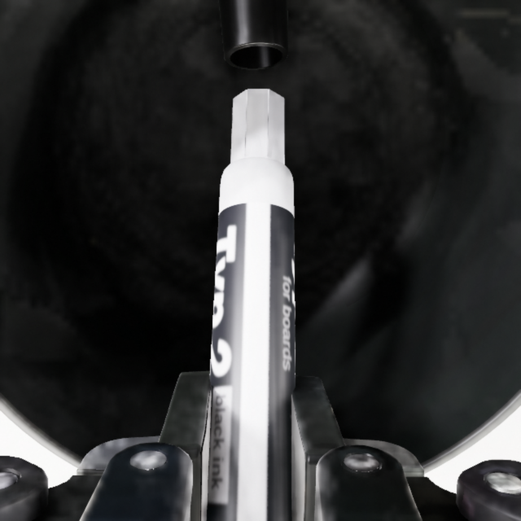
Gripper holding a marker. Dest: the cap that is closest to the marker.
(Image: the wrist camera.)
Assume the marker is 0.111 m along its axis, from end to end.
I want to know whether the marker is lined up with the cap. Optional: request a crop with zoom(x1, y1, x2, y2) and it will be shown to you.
zoom(120, 0, 440, 320)
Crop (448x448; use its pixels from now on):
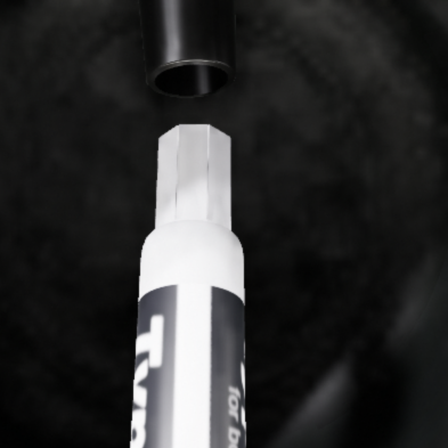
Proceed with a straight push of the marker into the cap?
No. Swing the marker's back end 4° right and 16° away from the camera, pivoting on its leading end. Move the marker 3 mm away from the camera. Then push it straight in.
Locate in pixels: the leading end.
(195, 146)
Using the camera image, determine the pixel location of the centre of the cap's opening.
(191, 80)
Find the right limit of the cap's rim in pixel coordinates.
(228, 78)
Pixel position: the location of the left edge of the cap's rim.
(154, 82)
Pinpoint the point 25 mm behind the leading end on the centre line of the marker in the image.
(192, 276)
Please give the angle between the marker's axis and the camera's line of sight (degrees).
55
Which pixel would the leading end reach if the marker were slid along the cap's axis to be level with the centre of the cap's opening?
(190, 73)
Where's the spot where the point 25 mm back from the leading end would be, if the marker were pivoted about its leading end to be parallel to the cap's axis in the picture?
(203, 288)
